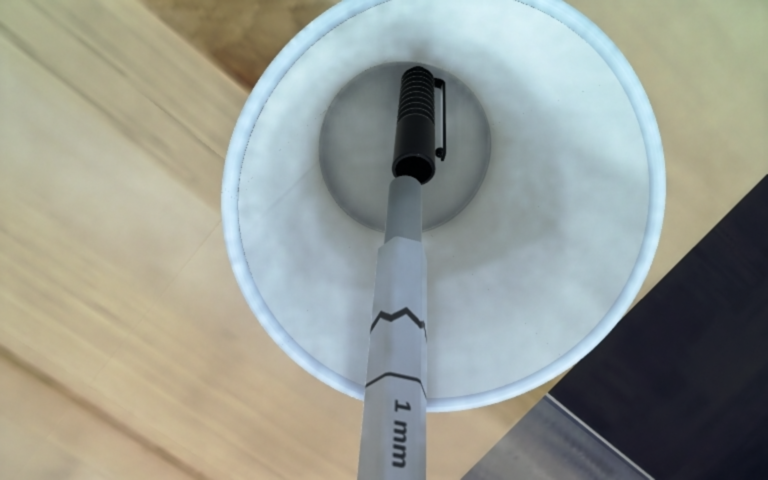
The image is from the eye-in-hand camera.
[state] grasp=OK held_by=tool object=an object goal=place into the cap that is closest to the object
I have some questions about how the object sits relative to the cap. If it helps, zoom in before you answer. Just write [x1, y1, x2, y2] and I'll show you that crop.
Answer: [340, 120, 520, 300]
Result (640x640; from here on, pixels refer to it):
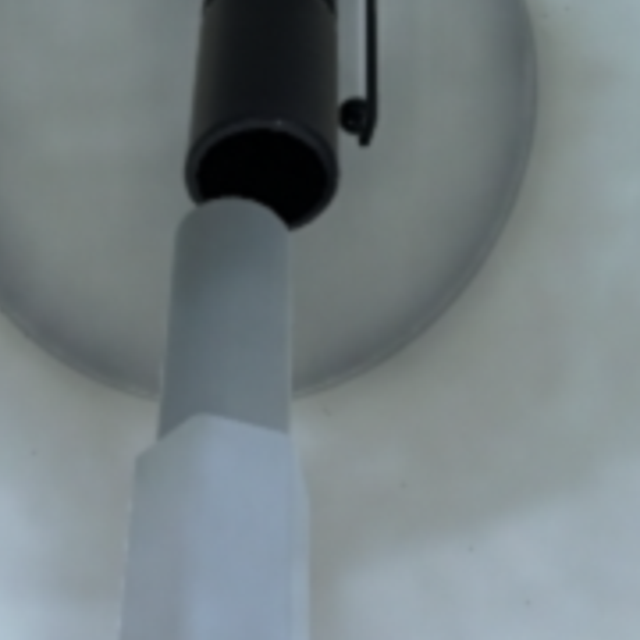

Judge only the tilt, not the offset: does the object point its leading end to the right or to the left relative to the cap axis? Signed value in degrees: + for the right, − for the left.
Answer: 0

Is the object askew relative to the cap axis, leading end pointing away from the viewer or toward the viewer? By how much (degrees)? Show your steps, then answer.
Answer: Leading end at [232, 248]
30 mm back along its center line: [219, 514]
If it were straight, that would be at [213, 561]
The difference has a component of 42.7 px toward the viewer
At about 9.92 px/mm, that's 42.7 / 9.92 = 4.3 mm
Its rear end leans asin(4.3 / 30) = 8° that way, so its leading end points away from the viewer
Answer: Away, 8 deg

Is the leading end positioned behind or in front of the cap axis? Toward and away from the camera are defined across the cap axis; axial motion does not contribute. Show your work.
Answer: Leading end at [232, 248], cap at [261, 179]
Gap along the axis ≈ 11.8 mm
Pushed straight in, it lands at [238, 146]
Its miss has a component of 31.9 px toward the viewer
Scale that way ≈ 9.74 px/mm
Offset = 31.9 / 9.74 = 3.3 mm
Answer: In front

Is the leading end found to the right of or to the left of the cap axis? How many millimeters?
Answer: Left, 2.0 mm

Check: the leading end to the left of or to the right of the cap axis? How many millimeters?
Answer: Left, 2.0 mm
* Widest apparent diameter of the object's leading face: 120 px
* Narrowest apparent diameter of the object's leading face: 99 px
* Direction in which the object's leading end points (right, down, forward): [0.05, -0.63, 0.77]
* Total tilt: 8 deg
